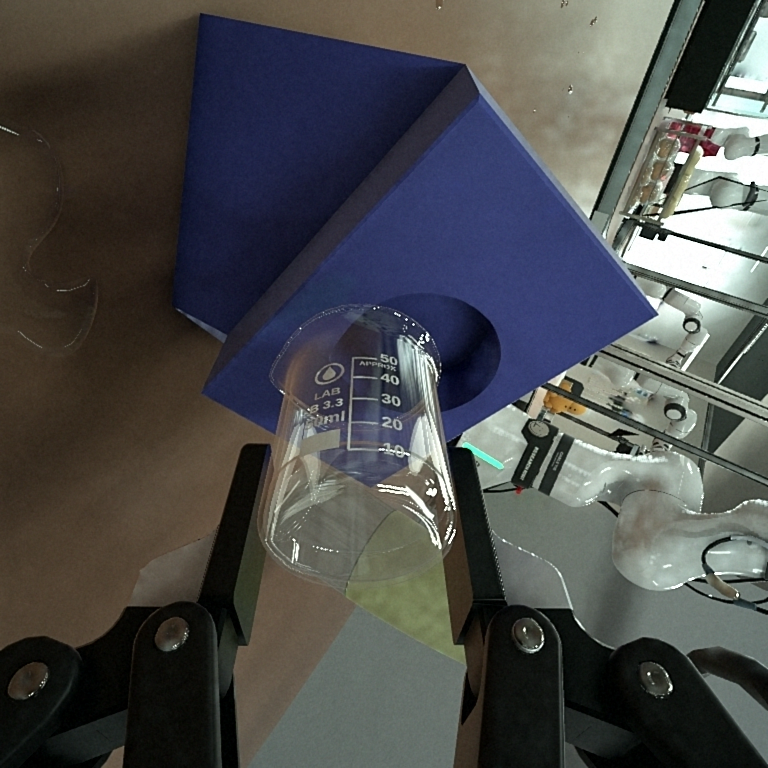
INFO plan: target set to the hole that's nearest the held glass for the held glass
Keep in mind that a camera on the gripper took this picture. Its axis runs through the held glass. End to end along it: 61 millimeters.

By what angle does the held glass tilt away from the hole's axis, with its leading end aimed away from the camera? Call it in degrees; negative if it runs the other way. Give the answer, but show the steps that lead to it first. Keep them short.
If it were straight, the held glass would be seen about 42° from end-on
It's seen about 38° from end-on
Its tail end leans 42 - 38 = 4° closer to the camera, so its leading end points farther from the camera
Answer: 4

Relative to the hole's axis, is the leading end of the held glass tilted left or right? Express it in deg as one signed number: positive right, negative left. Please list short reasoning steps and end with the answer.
Leading end at (355,370)
50 mm back along its center line: (350,504)
If it were straight, that would be at (337,513)
The difference has a component of 12.9 px right
At about 4.35 px/mm, that's 12.9 / 4.35 = 3.0 mm
Its tail end leans asin(3.0 / 50) = 3° that way, so its leading end points left
Answer: -3

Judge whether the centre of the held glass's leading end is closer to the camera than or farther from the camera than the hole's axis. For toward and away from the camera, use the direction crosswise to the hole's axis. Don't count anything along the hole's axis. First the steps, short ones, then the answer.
Leading end at (355,370), hole at (414,359)
Gap along the axis ≈ 3.9 mm
Pushed straight in, it lands at (356,362)
Its miss has a component of 6.1 px farther from the camera
Scale that way ≈ 2.42 px/mm
Offset = 6.1 / 2.42 = 2.5 mm
Answer: farther
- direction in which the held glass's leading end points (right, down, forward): [-0.02, -0.63, 0.77]
